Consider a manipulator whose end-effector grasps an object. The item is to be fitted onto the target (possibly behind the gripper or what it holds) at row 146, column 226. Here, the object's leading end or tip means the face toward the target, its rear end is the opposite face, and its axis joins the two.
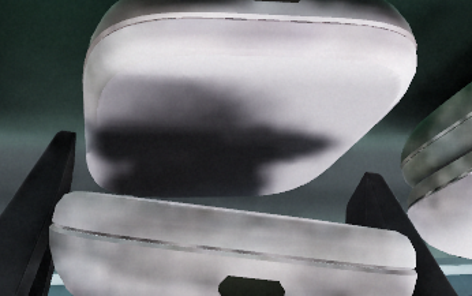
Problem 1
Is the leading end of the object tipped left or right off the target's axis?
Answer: right

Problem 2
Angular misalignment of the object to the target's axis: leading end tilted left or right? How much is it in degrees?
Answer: 9° right

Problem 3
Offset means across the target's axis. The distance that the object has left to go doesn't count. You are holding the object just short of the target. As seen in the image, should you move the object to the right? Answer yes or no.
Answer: Yes

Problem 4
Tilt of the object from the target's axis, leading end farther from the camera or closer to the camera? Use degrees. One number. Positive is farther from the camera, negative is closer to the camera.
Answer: -12

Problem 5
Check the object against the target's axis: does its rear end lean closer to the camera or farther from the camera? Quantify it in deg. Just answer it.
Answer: 12° farther

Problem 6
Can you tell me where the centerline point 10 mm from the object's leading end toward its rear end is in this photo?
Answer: [208, 261]

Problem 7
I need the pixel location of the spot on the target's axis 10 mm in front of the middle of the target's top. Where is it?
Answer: [228, 195]

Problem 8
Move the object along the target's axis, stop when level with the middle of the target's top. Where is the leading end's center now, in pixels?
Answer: [213, 146]

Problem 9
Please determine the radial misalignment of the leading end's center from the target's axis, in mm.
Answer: 2.7
